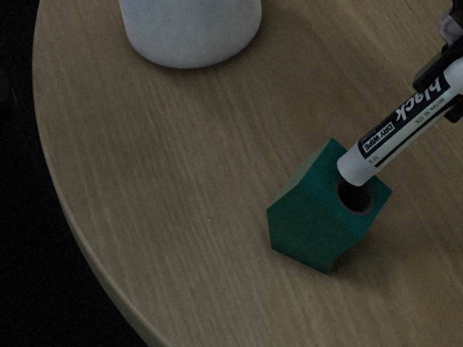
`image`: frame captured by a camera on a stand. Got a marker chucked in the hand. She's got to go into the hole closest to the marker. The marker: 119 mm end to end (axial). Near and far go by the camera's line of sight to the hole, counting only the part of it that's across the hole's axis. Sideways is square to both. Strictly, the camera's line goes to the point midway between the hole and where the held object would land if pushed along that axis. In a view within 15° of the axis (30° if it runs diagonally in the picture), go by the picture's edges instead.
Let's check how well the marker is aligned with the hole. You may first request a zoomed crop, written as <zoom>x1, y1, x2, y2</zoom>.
<zoom>280, 90, 430, 240</zoom>
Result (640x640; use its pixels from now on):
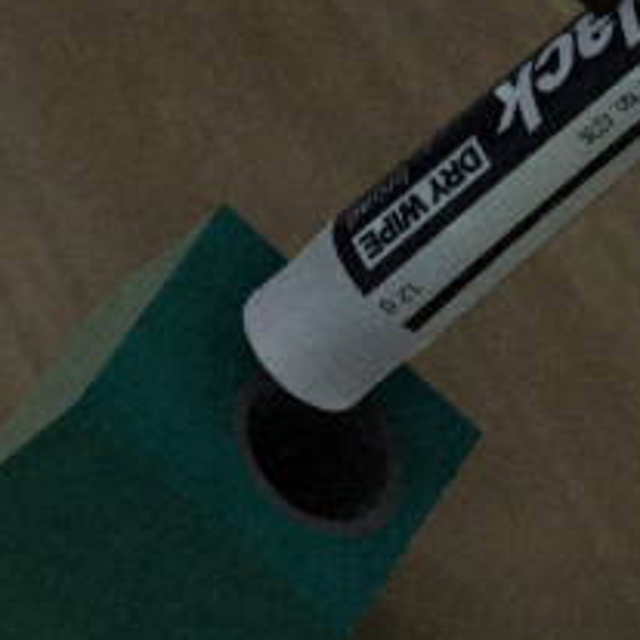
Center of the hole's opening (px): (317, 448)
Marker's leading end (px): (299, 351)
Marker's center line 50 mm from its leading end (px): (570, 120)
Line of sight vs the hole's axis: 39 degrees
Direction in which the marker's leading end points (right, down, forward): [-0.58, 0.55, 0.60]
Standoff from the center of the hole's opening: 4.8 mm
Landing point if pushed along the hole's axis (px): (279, 366)
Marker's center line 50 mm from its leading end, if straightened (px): (519, 184)

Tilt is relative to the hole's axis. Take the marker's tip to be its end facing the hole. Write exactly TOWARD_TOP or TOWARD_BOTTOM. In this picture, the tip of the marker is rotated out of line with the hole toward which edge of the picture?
TOWARD_BOTTOM

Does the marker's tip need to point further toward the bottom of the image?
No

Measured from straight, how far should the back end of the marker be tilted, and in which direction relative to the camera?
17°, toward the camera

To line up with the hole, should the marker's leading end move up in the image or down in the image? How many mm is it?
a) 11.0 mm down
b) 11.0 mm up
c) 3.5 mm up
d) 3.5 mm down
a
